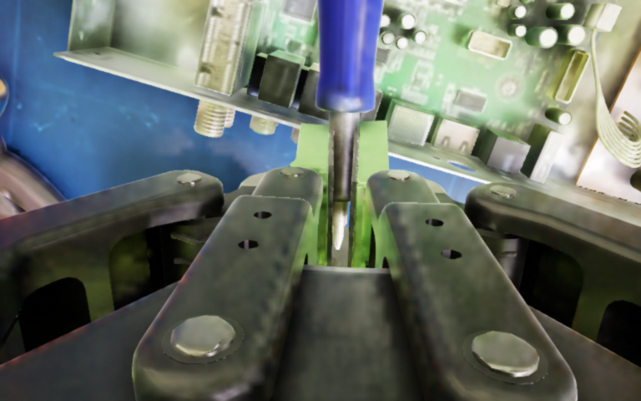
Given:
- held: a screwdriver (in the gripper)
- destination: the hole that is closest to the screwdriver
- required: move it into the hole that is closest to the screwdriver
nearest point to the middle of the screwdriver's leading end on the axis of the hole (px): (324, 247)
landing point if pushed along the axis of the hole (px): (336, 265)
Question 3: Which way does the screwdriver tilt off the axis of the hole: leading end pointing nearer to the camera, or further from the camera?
nearer
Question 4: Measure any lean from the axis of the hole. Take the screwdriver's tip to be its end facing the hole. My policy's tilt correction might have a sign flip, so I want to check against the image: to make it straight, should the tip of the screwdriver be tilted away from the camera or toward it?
The tip should be tilted away from the camera.
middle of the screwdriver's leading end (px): (337, 249)
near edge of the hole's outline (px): (322, 271)
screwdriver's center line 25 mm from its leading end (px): (342, 159)
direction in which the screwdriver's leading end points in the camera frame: [-0.04, 0.97, 0.22]
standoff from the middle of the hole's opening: 5 mm
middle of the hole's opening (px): (323, 263)
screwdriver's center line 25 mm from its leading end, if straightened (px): (342, 161)
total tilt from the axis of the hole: 7 deg
